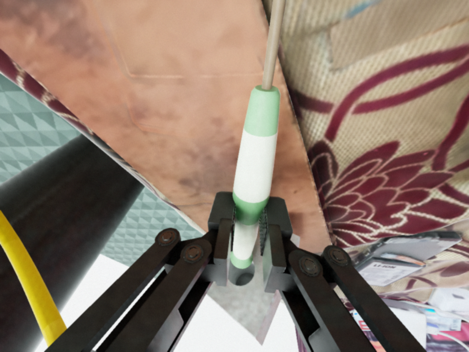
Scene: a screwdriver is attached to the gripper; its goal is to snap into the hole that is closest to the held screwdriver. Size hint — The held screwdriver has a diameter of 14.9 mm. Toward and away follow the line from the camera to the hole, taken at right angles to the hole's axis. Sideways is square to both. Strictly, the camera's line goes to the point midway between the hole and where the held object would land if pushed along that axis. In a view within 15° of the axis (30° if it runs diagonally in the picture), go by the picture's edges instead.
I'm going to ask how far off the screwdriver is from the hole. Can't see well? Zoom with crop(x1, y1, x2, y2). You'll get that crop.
crop(190, 210, 290, 310)
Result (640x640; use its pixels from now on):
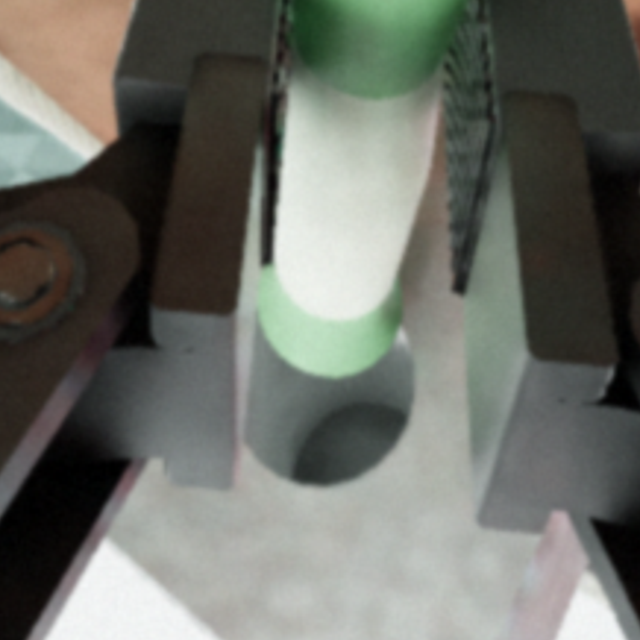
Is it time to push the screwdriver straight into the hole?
Not yet. Tilt the screwdriver's tail end 11° left and 7° to the far side, pivoting on its leading end. Shift the screwdriver 3.4 mm left and 5.1 mm to the near side. Then guide it straight in.
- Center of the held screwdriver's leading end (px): (328, 305)
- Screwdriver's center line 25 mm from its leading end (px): (345, 192)
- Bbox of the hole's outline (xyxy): [229, 284, 415, 486]
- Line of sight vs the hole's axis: 22°
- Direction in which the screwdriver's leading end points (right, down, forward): [-0.03, 0.73, 0.69]
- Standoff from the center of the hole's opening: 2.9 mm
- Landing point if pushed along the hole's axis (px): (333, 316)
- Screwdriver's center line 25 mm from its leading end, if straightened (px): (283, 183)
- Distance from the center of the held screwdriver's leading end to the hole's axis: 6.1 mm
